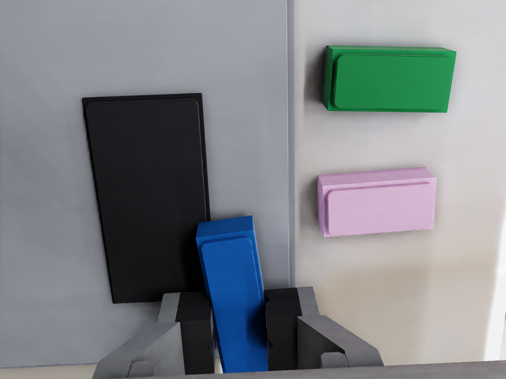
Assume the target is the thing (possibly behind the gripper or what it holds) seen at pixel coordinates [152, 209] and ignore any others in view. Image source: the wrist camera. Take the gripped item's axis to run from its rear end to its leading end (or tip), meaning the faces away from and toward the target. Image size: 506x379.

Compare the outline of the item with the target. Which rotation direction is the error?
Counterclockwise

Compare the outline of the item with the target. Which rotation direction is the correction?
Clockwise

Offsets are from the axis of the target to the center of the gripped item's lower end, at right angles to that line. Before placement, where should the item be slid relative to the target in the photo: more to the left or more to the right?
It should be slid more to the left.

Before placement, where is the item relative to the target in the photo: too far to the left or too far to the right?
It's too far to the right.

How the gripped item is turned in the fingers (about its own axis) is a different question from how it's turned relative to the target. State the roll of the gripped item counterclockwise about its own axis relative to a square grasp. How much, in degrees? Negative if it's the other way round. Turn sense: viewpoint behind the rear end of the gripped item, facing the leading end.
6.0

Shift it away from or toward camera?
Toward

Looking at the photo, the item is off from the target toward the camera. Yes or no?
No

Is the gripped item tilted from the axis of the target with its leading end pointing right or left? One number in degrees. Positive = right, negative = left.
0.4

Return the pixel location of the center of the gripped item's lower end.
(237, 290)

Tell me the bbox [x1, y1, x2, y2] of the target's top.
[83, 98, 212, 304]

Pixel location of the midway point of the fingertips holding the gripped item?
(239, 307)

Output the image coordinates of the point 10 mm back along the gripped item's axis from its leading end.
(237, 309)

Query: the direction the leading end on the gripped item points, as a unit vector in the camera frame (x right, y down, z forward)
[-0.02, -0.37, 0.93]

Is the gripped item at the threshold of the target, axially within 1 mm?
yes

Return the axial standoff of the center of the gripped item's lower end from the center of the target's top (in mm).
0.3 mm

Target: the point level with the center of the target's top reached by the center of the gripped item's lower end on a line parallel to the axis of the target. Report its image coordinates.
(237, 289)
